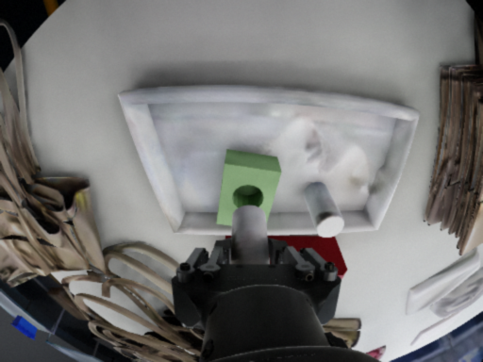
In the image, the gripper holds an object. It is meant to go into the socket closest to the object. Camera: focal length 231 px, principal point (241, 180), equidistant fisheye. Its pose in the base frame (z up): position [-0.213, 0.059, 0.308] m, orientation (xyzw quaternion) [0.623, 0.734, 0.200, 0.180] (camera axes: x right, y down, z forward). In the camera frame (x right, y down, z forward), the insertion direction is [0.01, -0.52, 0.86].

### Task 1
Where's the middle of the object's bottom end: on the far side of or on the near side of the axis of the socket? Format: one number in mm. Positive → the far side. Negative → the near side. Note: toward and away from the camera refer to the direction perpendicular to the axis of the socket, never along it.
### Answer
-2.5
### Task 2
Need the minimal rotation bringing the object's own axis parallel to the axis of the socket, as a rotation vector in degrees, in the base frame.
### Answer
[2, -9, 0]
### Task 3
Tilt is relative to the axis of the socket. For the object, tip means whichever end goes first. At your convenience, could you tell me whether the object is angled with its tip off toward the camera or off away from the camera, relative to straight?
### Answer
Toward
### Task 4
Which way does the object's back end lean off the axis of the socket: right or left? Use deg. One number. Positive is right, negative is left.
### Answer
0
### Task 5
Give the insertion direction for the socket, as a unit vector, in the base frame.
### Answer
[0.00, 0.00, -1.00]
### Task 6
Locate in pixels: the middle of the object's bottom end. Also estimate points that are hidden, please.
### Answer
(248, 215)
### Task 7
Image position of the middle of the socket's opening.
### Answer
(247, 198)
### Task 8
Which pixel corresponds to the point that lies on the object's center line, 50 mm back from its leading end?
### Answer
(249, 254)
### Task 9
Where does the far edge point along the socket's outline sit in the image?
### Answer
(248, 210)
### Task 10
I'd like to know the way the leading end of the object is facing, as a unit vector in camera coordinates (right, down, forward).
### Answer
[0.00, -0.65, 0.76]
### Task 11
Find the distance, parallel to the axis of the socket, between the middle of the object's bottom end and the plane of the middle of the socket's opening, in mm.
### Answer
34.8 mm
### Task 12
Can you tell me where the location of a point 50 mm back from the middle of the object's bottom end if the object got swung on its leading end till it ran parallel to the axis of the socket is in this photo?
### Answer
(249, 249)
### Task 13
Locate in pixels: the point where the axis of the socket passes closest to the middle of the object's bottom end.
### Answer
(248, 216)
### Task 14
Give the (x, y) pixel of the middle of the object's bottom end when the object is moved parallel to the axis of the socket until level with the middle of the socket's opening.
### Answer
(248, 196)
